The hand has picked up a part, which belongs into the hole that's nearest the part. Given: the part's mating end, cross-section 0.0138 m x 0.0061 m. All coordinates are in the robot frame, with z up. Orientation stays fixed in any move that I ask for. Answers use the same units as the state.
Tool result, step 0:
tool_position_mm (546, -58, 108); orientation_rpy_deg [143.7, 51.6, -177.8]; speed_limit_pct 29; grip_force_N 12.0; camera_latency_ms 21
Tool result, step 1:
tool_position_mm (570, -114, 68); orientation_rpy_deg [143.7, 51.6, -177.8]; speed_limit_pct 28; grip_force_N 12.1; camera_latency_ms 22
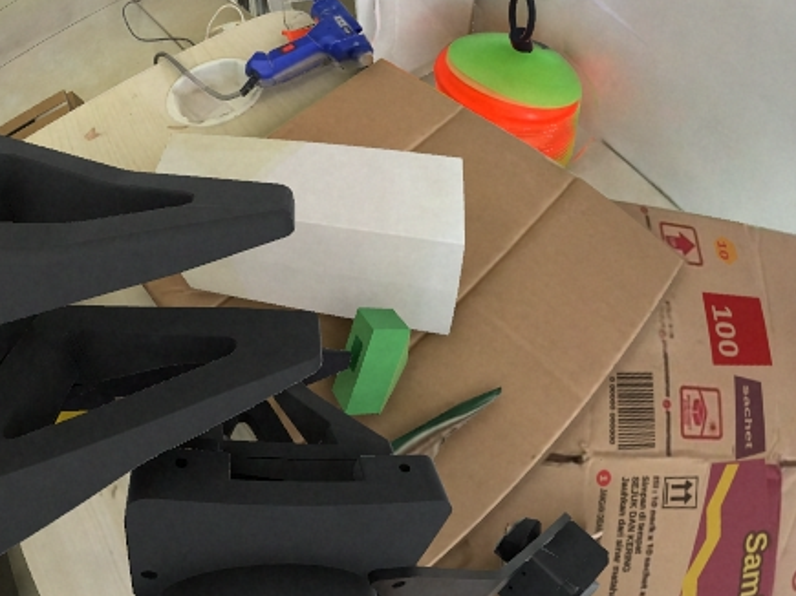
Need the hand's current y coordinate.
-114 mm
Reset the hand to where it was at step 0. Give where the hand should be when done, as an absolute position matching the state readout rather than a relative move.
(546, -58, 108)
